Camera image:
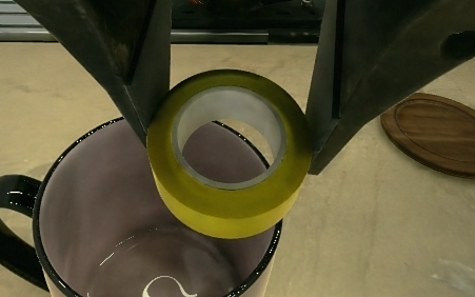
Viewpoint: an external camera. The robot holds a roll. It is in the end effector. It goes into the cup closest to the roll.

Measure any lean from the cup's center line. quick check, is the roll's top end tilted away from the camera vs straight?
no
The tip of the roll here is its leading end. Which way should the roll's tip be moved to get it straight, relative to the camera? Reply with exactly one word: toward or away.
toward
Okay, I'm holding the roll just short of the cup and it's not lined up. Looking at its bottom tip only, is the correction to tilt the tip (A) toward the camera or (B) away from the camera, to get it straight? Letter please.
A
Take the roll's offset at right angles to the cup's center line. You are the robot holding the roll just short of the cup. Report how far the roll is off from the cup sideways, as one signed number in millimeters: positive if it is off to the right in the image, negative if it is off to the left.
+22.5 mm
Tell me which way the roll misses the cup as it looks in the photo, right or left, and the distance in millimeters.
Right, 22.5 millimeters
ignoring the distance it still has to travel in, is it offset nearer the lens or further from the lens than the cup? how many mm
nearer the lens, 8.3 mm
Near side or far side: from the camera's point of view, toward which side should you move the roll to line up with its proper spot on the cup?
Far side
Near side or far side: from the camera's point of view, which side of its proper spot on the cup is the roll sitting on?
Near side
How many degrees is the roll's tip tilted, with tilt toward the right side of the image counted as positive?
3°
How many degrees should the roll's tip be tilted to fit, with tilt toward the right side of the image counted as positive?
-3°
